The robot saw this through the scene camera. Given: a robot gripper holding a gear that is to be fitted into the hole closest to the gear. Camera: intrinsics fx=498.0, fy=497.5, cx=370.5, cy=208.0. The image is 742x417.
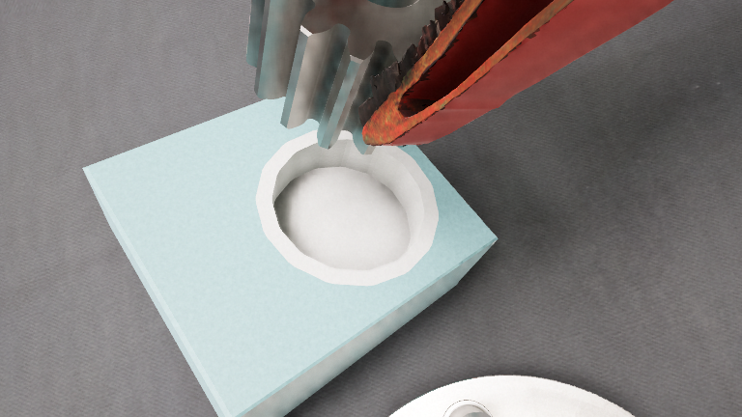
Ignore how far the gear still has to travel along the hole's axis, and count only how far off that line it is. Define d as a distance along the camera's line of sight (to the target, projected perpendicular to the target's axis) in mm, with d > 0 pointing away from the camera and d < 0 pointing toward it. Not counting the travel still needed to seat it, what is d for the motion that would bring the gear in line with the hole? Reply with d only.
-1

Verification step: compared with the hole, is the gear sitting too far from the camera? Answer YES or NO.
YES

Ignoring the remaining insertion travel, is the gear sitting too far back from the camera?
Yes.

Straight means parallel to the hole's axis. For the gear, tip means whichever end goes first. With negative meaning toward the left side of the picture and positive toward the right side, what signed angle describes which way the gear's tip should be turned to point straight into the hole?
+5°

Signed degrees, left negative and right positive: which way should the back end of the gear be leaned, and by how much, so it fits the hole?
-5°

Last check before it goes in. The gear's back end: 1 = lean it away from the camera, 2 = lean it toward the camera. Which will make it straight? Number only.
1

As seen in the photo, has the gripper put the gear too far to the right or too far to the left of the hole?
It has put it too far to the left.
